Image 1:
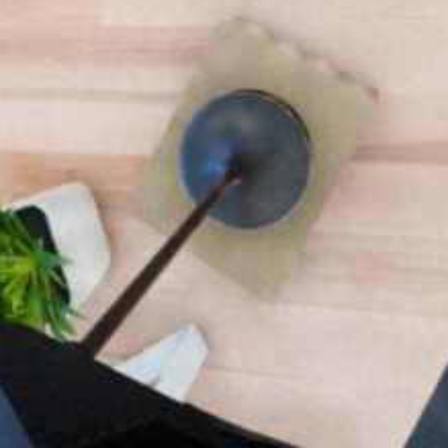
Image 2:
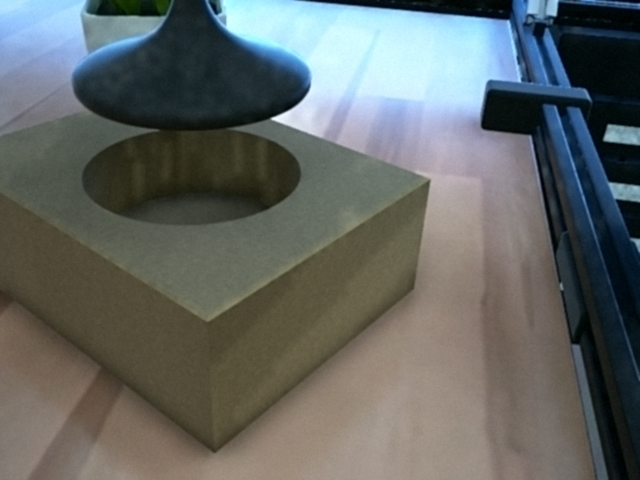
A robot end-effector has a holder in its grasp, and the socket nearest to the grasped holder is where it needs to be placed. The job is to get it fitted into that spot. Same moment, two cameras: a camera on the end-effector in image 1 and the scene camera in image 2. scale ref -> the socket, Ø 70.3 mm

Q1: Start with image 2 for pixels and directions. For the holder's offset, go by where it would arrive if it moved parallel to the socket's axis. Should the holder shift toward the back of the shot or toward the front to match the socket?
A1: Toward the back

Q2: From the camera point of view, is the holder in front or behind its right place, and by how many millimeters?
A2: In front, 4.5 mm

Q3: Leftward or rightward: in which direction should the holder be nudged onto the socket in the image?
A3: Leftward
